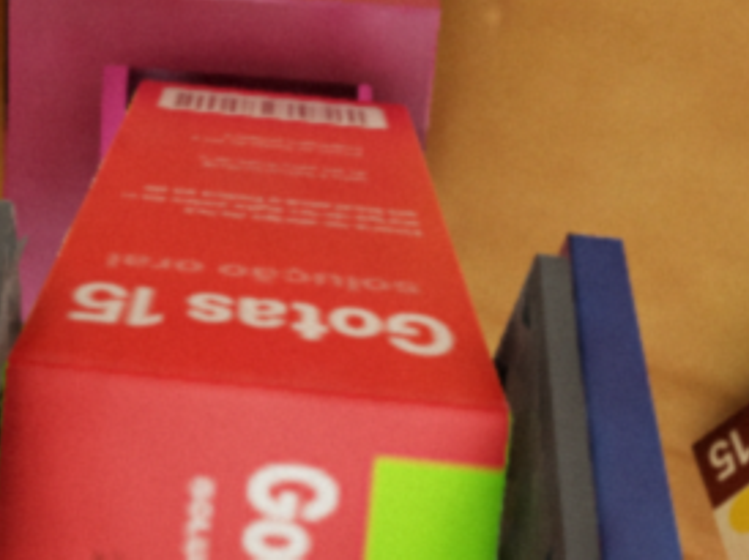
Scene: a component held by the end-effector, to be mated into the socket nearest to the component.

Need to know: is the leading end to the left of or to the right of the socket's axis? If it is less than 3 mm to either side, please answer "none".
Right
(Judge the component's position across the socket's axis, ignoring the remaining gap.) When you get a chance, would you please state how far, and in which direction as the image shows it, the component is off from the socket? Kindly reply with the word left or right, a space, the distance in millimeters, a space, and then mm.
right 4.2 mm
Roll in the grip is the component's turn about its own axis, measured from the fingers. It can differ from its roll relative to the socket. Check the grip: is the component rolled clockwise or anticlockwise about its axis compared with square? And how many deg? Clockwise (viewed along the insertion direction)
Anticlockwise, 1 deg
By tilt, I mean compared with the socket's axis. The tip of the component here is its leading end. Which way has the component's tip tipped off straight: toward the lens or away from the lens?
Away from the lens, by 14°.
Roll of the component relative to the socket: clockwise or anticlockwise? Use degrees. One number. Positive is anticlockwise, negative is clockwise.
-1
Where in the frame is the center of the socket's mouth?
(228, 214)
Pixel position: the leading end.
(259, 245)
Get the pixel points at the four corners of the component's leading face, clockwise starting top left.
(140, 78), (407, 104), (376, 410), (114, 384)
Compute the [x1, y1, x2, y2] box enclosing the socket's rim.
[95, 64, 372, 355]
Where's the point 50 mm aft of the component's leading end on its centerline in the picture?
(247, 422)
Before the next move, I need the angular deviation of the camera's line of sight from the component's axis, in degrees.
18 deg
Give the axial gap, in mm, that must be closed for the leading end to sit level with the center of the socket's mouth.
7.4 mm
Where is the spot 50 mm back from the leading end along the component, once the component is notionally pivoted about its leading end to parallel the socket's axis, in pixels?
(235, 538)
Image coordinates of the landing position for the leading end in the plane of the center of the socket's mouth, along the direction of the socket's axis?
(261, 214)
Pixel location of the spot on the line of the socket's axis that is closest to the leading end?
(225, 245)
